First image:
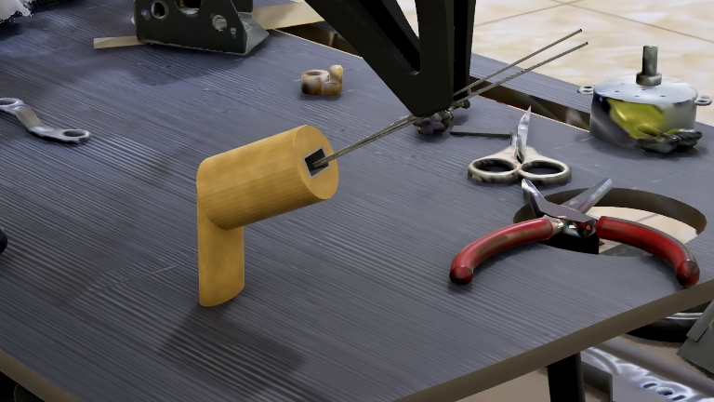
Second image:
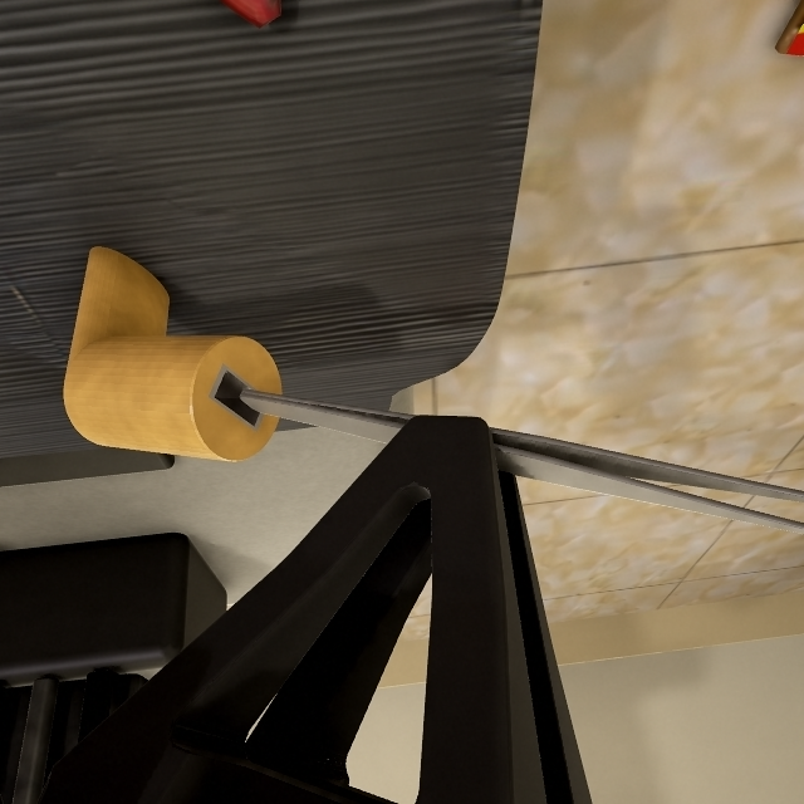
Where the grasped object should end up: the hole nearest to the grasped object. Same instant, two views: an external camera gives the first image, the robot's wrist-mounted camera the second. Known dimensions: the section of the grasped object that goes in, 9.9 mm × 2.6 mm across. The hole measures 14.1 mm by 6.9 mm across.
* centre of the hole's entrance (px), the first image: (316, 162)
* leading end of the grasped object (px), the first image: (316, 164)
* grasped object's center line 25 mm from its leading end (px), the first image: (371, 138)
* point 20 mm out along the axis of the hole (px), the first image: (362, 147)
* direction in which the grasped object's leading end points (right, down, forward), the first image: [-0.78, 0.36, 0.51]
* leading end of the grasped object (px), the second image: (247, 399)
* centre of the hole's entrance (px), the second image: (240, 398)
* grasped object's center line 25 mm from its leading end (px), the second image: (331, 416)
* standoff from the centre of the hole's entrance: 0.6 mm
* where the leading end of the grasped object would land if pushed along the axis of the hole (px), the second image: (245, 399)
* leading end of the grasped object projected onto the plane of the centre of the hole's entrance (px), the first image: (315, 164)
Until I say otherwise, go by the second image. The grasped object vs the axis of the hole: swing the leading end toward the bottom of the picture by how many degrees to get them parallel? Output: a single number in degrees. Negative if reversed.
6
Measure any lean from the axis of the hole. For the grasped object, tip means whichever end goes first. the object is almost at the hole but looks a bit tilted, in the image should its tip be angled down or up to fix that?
its tip should be angled down.
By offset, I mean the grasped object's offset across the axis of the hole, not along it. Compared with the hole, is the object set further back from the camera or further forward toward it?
Further back
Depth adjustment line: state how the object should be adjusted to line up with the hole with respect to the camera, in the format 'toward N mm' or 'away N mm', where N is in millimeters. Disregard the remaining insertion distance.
toward 1.6 mm
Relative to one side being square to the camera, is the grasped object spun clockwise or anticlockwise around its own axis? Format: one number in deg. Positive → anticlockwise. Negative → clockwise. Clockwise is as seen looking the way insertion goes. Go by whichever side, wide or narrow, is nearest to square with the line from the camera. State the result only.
-22
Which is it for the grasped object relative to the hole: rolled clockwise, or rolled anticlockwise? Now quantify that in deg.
clockwise, 2 degrees
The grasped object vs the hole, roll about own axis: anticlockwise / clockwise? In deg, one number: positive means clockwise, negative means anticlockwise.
2
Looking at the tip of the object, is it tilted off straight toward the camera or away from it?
Away
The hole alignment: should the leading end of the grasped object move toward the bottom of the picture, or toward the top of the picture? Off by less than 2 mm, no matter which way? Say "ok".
ok
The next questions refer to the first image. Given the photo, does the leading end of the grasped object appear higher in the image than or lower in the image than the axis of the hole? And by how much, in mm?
lower, 0.7 mm
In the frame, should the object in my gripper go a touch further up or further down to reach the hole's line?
up
